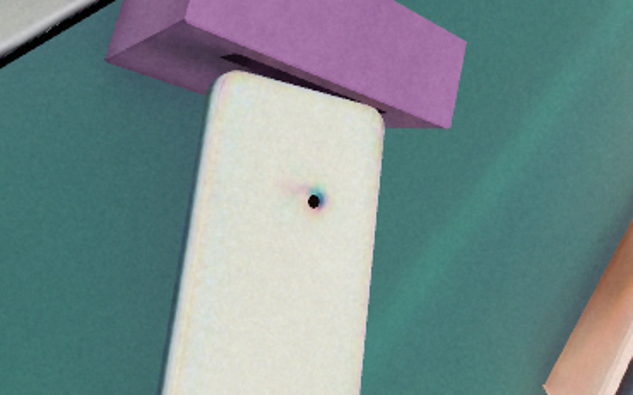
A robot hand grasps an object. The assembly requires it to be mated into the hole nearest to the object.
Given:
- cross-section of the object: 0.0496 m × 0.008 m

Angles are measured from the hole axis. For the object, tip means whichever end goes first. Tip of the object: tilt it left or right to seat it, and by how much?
Right by 6°

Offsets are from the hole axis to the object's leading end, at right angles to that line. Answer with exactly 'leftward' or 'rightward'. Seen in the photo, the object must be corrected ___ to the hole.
rightward

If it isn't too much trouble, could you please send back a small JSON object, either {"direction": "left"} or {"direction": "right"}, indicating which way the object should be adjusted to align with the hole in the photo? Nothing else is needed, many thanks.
{"direction": "right"}

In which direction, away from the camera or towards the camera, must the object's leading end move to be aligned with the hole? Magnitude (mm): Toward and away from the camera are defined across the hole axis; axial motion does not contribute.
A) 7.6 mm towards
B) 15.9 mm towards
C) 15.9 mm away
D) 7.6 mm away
D

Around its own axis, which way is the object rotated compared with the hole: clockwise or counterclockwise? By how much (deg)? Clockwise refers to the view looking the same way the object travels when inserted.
4 degrees counterclockwise

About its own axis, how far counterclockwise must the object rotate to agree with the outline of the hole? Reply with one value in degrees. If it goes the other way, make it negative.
-4

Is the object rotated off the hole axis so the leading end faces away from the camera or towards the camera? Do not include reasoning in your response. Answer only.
Away
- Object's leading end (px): (305, 90)
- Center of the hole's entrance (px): (310, 87)
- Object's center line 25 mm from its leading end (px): (293, 187)
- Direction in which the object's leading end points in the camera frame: [0.13, -0.97, 0.18]
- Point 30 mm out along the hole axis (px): (285, 194)
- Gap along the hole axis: 2.9 mm
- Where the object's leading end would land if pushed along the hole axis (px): (307, 80)
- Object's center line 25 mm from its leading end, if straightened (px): (282, 185)
